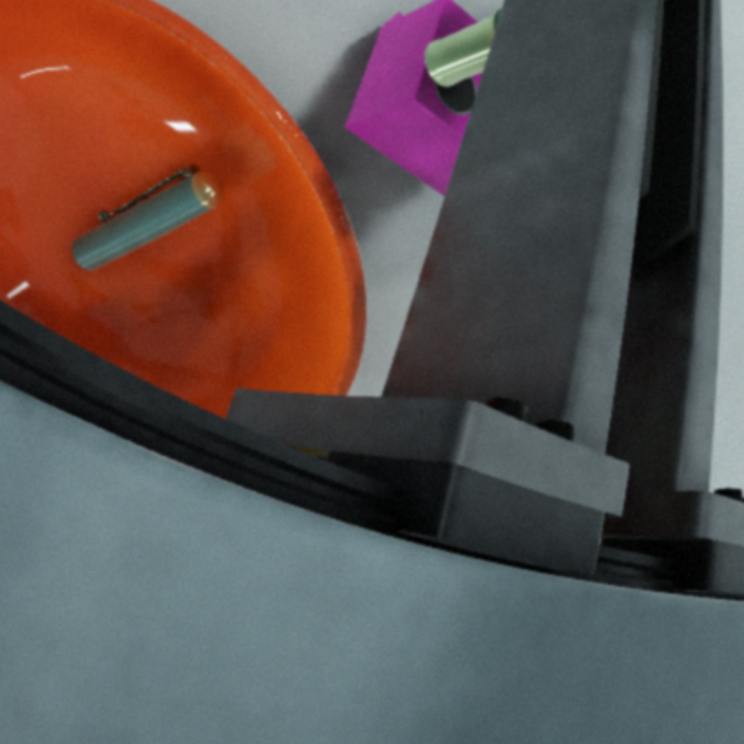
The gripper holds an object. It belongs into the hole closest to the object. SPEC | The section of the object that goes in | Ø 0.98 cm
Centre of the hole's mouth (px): (456, 86)
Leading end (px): (439, 64)
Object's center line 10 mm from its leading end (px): (475, 49)
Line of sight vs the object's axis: 52°
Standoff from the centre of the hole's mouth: 5.4 mm
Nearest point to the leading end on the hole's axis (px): (473, 79)
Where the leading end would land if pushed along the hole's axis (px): (421, 72)
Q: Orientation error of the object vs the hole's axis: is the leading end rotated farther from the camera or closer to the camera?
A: Closer
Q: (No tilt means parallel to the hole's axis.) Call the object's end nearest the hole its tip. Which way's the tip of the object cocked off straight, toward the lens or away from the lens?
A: Toward
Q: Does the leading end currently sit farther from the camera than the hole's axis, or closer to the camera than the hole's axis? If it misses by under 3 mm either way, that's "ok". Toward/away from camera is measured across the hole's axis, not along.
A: Closer
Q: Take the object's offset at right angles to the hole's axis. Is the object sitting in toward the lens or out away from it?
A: in
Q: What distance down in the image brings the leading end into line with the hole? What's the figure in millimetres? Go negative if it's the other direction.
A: 5.7
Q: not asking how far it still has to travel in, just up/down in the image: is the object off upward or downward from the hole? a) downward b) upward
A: b
